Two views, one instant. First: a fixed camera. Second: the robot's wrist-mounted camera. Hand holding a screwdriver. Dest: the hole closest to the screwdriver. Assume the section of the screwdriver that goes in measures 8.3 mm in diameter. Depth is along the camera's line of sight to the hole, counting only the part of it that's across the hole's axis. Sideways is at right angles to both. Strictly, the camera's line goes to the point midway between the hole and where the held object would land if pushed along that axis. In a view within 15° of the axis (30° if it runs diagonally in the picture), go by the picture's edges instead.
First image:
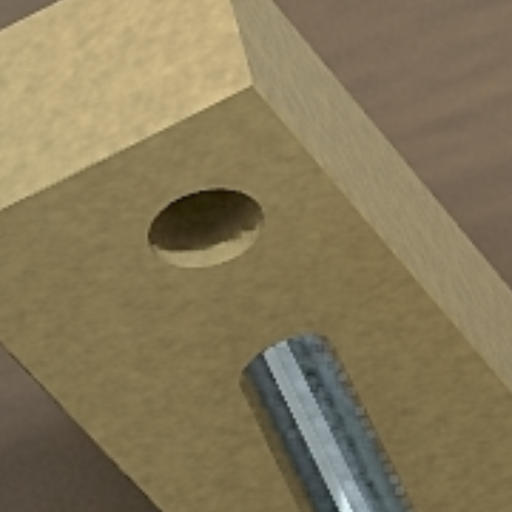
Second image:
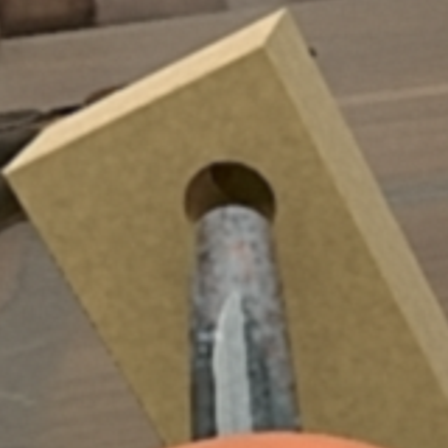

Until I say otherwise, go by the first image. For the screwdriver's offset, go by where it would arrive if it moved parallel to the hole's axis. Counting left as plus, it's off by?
-3 mm
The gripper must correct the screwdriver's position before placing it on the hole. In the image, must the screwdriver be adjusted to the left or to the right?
To the left
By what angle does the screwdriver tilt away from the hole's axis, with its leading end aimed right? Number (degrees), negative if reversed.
-10
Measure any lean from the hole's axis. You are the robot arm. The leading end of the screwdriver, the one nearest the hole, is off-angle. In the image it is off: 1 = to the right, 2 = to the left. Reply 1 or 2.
2
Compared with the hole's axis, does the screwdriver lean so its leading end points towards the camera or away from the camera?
Towards
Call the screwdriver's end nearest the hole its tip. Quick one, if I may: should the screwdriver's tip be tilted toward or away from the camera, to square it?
Away
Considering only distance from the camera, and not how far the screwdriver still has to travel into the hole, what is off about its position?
It is too close to the camera
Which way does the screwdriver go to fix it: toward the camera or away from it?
Away from the camera, 2 mm.
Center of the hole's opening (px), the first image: (206, 228)
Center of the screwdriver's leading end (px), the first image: (285, 363)
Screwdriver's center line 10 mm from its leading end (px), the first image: (334, 463)
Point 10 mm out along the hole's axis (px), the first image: (230, 319)
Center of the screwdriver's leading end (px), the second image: (232, 245)
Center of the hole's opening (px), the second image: (229, 205)
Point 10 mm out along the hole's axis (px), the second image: (212, 239)
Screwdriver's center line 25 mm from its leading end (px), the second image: (244, 402)
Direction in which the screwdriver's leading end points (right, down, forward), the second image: [-0.05, -0.51, 0.86]
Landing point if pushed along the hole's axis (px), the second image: (259, 186)
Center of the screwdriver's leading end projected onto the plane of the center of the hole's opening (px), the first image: (243, 205)
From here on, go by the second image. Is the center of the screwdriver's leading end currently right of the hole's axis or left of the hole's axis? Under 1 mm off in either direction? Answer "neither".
Right
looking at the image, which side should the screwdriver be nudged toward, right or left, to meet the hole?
left
